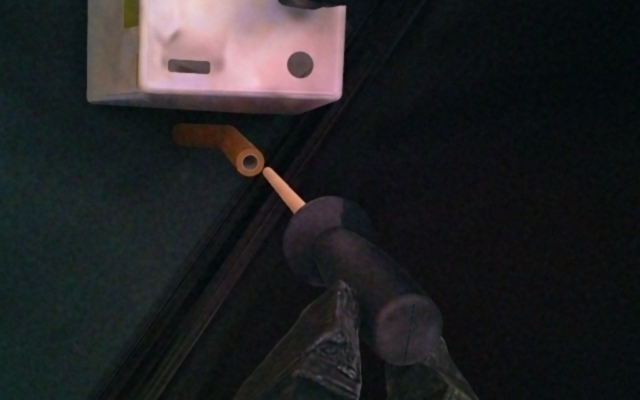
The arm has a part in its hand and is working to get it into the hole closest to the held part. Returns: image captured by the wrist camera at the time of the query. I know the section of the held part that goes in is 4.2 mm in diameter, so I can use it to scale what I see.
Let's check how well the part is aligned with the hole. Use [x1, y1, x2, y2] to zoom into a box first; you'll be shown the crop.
[200, 110, 300, 210]
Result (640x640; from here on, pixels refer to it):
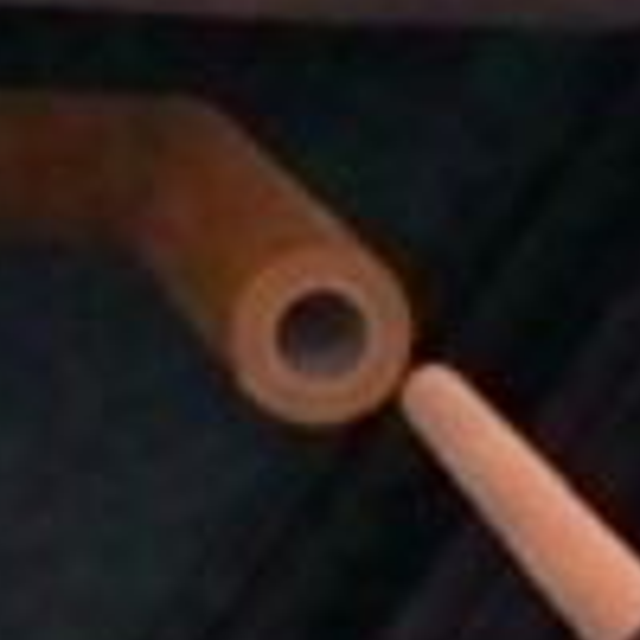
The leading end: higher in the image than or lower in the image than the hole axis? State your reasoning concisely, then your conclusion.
Leading end at (430, 393), hole at (321, 335)
Gap along the axis ≈ 10.5 mm
Pushed straight in, it lands at (391, 354)
Its miss has a component of 22.9 px down in the image
Scale that way ≈ 16.77 px/mm
Offset = 22.9 / 16.77 = 1.4 mm
Answer: lower
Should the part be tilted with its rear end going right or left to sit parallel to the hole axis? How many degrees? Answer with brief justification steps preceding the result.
Leading end at (430, 393)
30 mm back along its center line: (549, 528)
If it were straight, that would be at (558, 525)
The difference has a component of 9.2 px left
At about 19.49 px/mm, that's 9.2 / 19.49 = 0.5 mm
Its rear end leans asin(0.5 / 30) = 1° that way, so its leading end points right
Answer: 1° right
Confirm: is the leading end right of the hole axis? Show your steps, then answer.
Leading end at (430, 393), hole at (321, 335)
Gap along the axis ≈ 10.5 mm
Pushed straight in, it lands at (391, 354)
Its miss has a component of 69.5 px right
Scale that way ≈ 16.91 px/mm
Offset = 69.5 / 16.91 = 4.1 mm
Answer: yes
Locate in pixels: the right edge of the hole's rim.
(369, 332)
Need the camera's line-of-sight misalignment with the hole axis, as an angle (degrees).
16
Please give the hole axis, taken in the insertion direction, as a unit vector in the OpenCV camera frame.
[-0.28, -0.26, 0.92]
